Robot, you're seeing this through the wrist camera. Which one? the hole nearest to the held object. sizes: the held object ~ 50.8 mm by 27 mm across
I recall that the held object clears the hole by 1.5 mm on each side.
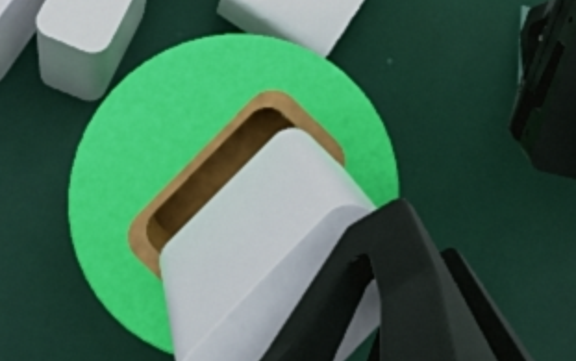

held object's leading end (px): (257, 221)
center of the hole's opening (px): (238, 198)

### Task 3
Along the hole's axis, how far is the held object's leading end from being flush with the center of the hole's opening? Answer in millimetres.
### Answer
Unclear when looking along the axis: probably 20 to 47 mm. A look from the side would settle it.
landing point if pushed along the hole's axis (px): (250, 201)
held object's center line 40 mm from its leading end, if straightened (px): (269, 258)

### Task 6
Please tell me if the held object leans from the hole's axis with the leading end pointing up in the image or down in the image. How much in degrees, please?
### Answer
up, 12 deg

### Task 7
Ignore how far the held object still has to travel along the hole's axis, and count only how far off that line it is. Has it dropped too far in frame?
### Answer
Yes

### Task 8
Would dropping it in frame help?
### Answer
No

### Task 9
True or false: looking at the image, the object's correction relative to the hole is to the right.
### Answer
False

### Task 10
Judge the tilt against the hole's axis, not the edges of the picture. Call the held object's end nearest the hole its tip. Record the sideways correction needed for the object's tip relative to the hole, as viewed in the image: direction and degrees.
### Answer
Right, 7°
